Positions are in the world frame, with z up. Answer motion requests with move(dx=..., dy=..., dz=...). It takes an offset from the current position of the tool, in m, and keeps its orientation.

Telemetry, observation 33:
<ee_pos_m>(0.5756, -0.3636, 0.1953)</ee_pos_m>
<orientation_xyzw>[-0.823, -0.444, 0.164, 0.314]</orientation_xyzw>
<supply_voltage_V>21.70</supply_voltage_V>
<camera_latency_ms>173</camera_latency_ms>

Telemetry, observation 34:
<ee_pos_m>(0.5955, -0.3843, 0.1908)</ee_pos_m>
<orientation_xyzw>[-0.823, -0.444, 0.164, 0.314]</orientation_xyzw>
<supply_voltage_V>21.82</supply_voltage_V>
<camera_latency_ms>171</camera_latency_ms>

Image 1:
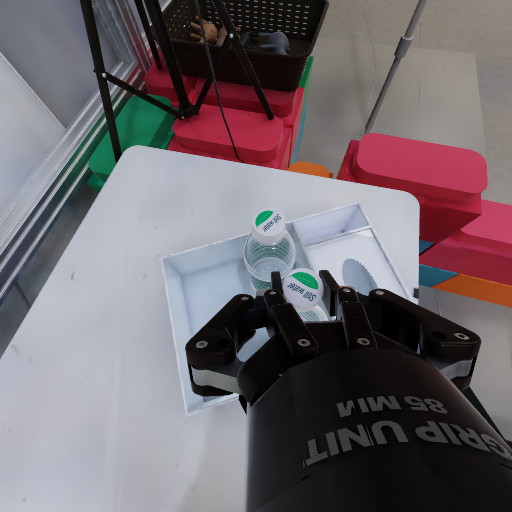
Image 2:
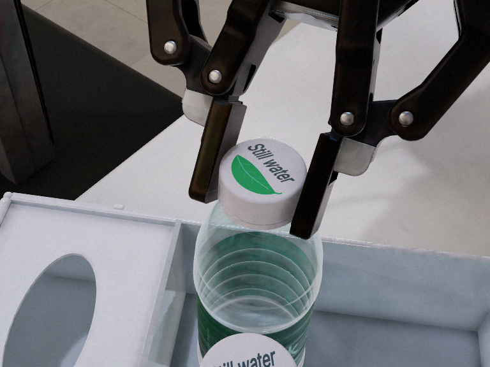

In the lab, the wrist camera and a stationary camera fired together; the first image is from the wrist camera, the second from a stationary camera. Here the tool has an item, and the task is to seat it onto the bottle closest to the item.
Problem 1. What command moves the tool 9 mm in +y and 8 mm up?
move(dx=0.0000, dy=0.0090, dz=0.0080)

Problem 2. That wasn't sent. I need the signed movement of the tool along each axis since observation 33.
(0.0199, -0.0207, -0.0045)

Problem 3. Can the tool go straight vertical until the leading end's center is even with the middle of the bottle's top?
move(dx=0.0000, dy=0.0000, dz=-0.0027)
